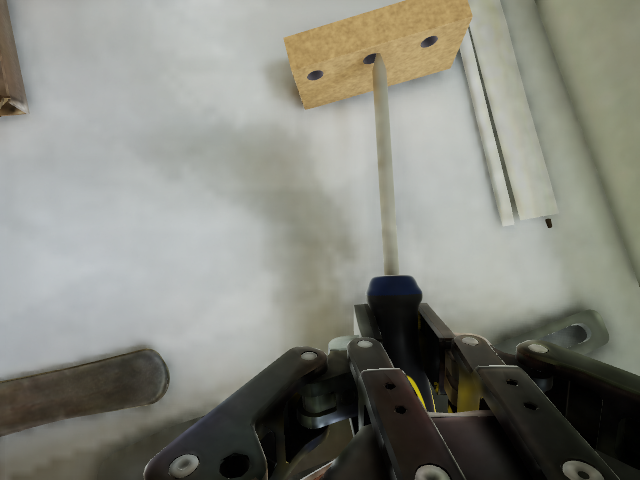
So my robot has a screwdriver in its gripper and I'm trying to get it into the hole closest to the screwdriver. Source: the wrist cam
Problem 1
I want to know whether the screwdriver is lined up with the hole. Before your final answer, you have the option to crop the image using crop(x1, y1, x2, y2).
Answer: crop(330, 10, 450, 130)
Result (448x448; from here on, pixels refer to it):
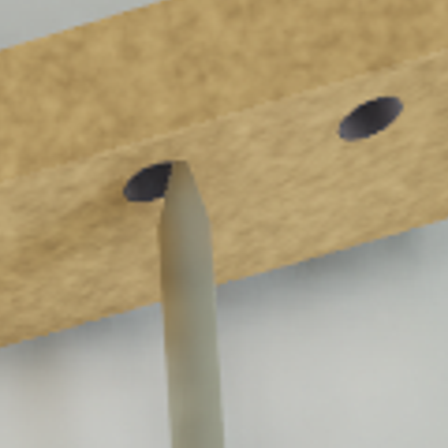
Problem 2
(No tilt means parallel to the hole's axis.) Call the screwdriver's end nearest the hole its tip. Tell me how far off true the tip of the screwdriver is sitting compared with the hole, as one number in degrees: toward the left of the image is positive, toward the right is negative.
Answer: -11°
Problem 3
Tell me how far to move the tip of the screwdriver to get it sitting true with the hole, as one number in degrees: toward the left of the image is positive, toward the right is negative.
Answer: 11°
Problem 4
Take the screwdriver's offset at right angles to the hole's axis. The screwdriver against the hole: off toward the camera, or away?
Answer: toward the camera
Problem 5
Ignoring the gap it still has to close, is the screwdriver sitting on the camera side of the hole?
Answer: Yes
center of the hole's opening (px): (154, 182)
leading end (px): (180, 165)
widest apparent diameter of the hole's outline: 61 px
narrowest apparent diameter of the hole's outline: 31 px
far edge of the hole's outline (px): (159, 197)
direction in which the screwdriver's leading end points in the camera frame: [-0.05, -0.99, 0.11]
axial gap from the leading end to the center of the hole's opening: 0.0016 m
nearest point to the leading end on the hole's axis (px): (158, 193)
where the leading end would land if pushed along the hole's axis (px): (176, 153)
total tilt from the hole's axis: 11 degrees
